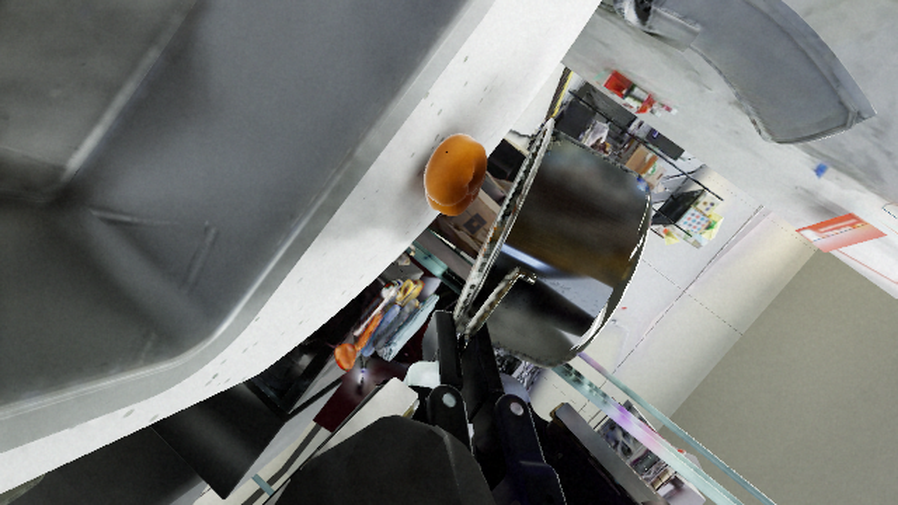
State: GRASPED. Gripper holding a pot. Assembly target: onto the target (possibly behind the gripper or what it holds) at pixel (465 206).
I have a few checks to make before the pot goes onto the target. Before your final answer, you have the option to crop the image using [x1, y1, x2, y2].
[330, 80, 650, 400]
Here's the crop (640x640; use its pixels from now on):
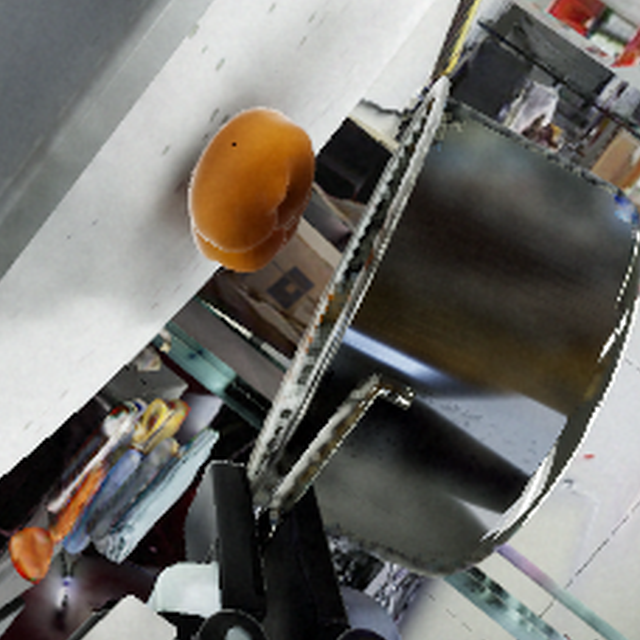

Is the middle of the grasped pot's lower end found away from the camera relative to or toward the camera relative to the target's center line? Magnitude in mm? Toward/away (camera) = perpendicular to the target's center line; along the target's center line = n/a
Hard to tell from this view: probably between 7.0 mm toward and 13.0 mm away. A closer look or another angle would help.

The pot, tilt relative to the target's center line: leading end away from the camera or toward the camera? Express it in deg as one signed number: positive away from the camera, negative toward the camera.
-7

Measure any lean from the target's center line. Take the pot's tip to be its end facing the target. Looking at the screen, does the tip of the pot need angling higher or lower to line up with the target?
Higher

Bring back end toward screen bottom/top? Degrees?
Toward screen bottom, 13°
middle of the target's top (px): (272,254)
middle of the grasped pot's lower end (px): (330,298)
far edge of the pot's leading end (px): (321,297)
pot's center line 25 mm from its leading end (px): (411,336)
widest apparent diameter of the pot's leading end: 483 px
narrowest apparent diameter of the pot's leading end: 26 px
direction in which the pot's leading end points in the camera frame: [-0.90, -0.43, 0.03]
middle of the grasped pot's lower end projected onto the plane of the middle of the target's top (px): (276,256)
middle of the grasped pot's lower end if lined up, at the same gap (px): (328,297)
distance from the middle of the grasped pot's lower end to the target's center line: 8.5 mm
